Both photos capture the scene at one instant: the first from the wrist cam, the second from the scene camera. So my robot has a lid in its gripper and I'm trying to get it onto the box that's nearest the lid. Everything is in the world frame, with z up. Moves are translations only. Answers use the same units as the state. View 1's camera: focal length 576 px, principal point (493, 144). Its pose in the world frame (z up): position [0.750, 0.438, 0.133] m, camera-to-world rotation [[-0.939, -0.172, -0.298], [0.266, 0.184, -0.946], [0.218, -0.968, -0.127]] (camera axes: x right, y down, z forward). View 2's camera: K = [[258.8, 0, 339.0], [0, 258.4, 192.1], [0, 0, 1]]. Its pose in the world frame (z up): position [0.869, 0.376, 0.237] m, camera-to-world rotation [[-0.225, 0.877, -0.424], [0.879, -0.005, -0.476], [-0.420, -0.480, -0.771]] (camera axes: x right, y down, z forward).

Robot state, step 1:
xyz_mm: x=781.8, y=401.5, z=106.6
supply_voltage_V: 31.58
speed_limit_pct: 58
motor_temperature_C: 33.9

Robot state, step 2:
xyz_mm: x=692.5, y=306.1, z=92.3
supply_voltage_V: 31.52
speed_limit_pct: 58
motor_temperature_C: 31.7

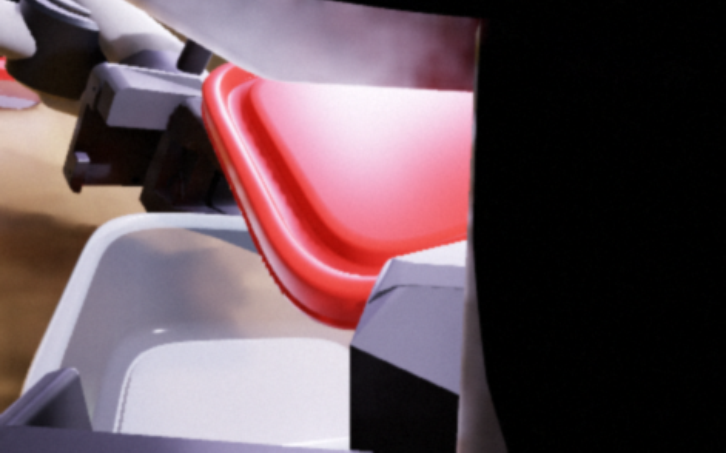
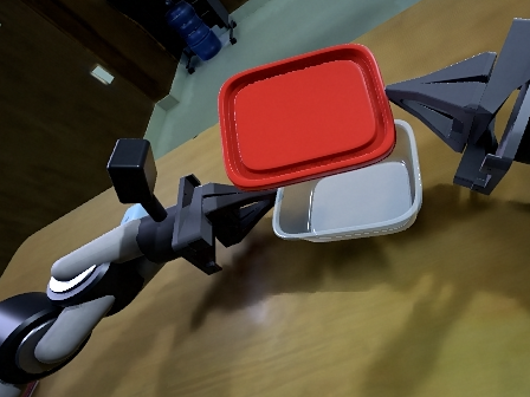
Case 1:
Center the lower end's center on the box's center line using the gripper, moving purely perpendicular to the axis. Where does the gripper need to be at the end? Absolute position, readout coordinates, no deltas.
x=723.2, y=326.5, z=92.3
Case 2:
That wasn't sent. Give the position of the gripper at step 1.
x=781.8, y=401.5, z=106.6
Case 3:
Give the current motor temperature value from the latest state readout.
31.7 C
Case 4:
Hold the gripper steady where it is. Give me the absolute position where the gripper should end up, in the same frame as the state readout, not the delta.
x=692.5, y=306.1, z=92.3
